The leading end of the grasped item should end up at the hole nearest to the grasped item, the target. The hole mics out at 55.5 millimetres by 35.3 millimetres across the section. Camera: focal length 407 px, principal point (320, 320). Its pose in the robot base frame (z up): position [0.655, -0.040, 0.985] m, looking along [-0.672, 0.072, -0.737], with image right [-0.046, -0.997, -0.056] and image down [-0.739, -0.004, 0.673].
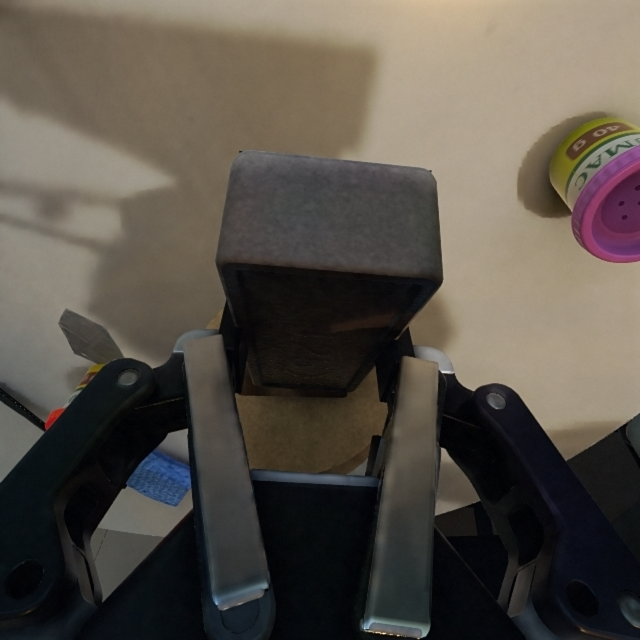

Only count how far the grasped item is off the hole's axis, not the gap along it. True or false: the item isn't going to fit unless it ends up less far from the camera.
False
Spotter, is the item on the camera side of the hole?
Yes
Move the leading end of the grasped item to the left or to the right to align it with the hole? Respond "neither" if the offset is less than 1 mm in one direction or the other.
Left
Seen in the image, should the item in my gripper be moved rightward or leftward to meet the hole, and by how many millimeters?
Leftward, 6.0 mm
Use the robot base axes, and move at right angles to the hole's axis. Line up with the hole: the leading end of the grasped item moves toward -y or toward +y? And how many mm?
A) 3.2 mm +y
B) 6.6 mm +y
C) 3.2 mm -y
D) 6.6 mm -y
B
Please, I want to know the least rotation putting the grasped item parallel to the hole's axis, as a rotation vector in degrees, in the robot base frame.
[-3, 6, 8]
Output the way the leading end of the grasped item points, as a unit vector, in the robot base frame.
[-0.89, 0.15, -0.43]
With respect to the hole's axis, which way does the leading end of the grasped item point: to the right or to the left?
Left
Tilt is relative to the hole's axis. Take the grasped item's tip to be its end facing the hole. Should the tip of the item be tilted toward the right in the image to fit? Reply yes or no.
yes
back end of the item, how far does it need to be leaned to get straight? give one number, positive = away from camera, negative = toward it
+9°
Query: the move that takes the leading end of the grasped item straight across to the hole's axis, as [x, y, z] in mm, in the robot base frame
[0.3, 6.6, -0.9]
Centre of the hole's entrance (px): (294, 363)
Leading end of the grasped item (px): (305, 361)
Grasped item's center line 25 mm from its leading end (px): (308, 346)
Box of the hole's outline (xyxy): [236, 332, 348, 398]
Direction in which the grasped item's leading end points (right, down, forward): [-0.09, 0.36, 0.93]
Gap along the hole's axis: 5.4 mm
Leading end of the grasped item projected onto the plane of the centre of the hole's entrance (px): (306, 365)
